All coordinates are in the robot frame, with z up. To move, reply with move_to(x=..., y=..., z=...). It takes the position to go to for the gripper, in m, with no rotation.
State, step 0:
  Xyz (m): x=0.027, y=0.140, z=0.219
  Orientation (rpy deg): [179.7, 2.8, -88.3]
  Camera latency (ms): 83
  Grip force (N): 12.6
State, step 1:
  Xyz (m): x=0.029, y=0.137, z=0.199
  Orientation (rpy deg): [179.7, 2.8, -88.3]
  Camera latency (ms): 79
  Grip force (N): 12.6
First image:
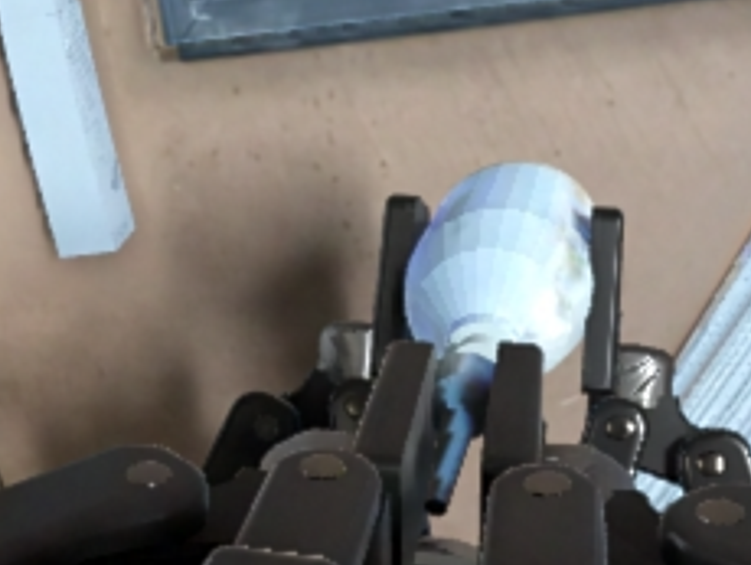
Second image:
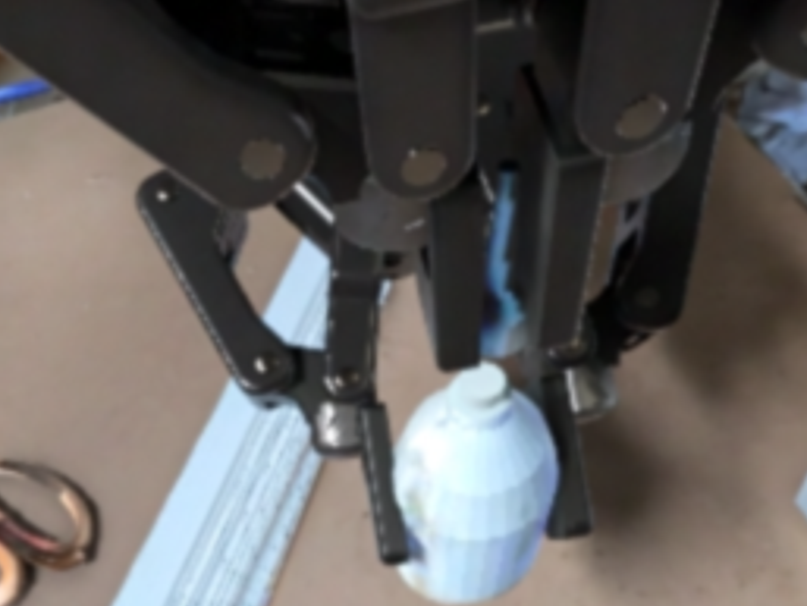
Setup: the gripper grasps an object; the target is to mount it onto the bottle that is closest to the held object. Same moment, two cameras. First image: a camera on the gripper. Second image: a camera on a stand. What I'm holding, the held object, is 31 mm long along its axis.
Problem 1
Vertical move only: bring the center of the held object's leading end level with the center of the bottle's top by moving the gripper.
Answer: move_to(x=0.029, y=0.137, z=0.175)
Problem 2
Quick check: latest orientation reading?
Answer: [179.7, 2.8, -88.3]
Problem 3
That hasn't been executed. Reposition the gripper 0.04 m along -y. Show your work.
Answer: Now at x=0.029, y=0.137, z=0.199
Move by x=0.000, y=-0.040, z=0.000
x: 0.029 + 0.000 = 0.029
y: 0.137 - 0.040 = 0.097
z: 0.199 + 0.000 = 0.199
Answer: move_to(x=0.029, y=0.097, z=0.199)
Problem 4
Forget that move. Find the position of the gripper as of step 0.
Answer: x=0.027, y=0.140, z=0.219
